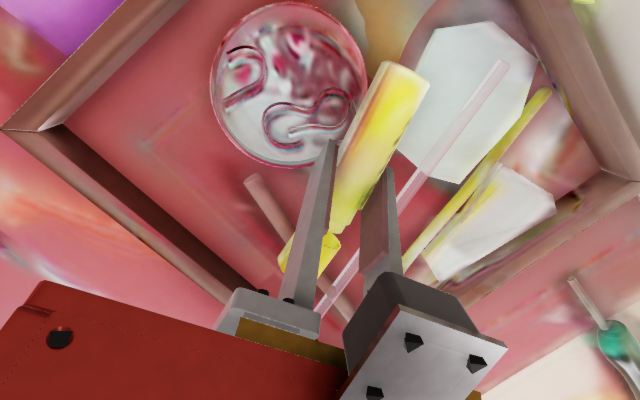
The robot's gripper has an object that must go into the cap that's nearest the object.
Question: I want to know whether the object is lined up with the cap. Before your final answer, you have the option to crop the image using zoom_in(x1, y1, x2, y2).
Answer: zoom_in(250, 90, 480, 320)
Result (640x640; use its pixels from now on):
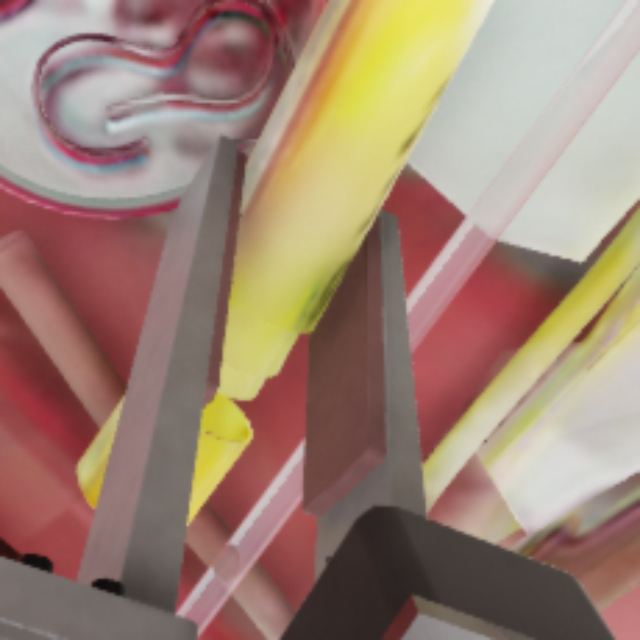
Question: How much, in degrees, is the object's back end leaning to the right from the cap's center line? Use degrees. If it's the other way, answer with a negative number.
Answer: -7
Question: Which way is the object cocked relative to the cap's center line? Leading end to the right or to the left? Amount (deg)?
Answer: Right, 7°
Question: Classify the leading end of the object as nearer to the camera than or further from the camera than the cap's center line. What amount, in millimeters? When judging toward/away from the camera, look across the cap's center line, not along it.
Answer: Nearer, 0.4 mm
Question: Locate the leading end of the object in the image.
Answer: (215, 373)
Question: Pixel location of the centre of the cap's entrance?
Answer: (198, 401)
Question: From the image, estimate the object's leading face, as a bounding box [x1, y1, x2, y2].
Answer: [173, 348, 256, 400]
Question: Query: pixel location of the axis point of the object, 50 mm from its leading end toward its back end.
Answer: (342, 128)
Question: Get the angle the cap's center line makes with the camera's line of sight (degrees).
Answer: 69°
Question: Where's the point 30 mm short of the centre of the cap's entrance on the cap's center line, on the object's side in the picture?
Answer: (289, 273)
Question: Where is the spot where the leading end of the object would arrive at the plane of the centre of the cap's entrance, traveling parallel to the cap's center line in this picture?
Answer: (196, 400)
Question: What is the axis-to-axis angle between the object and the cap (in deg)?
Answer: 7°
